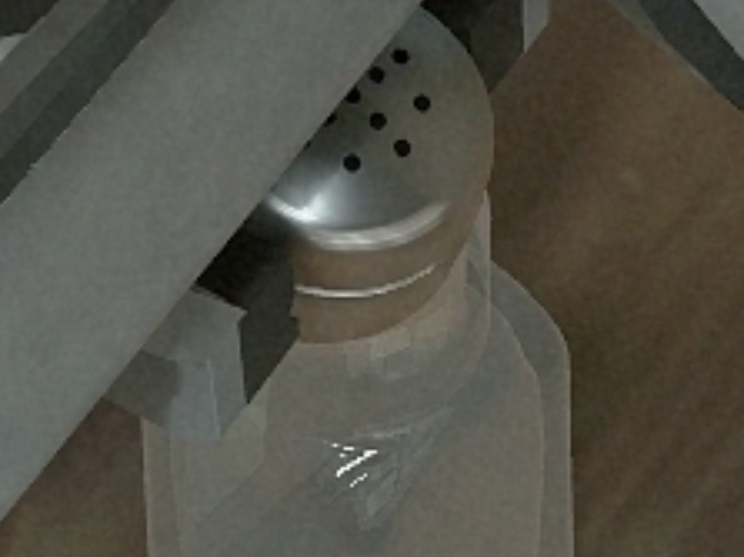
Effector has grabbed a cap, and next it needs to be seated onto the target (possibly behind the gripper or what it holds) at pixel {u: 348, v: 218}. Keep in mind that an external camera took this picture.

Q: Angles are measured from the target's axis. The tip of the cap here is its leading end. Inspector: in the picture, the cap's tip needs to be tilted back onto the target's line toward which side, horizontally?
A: Right

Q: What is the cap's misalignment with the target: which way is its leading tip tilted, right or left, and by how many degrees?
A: Left, 12 degrees

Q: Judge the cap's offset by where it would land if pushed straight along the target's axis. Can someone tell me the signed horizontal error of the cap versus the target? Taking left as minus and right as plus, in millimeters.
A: -4 mm

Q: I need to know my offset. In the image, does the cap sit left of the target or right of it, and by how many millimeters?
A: Left of it, 4 mm

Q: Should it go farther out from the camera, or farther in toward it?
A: Farther out from the camera, 9 mm.

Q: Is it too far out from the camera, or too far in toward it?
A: Too far in toward the camera, 9 mm.

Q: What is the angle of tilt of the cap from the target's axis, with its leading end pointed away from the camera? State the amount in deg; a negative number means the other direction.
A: 9

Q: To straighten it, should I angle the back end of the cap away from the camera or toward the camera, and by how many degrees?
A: Away from the camera, 9 degrees
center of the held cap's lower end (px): (308, 195)
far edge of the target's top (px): (343, 102)
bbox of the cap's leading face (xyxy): [149, 51, 464, 343]
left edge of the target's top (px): (205, 224)
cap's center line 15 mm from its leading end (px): (337, 129)
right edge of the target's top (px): (491, 212)
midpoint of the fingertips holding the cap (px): (318, 214)
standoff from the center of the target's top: 18 mm
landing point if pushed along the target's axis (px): (313, 292)
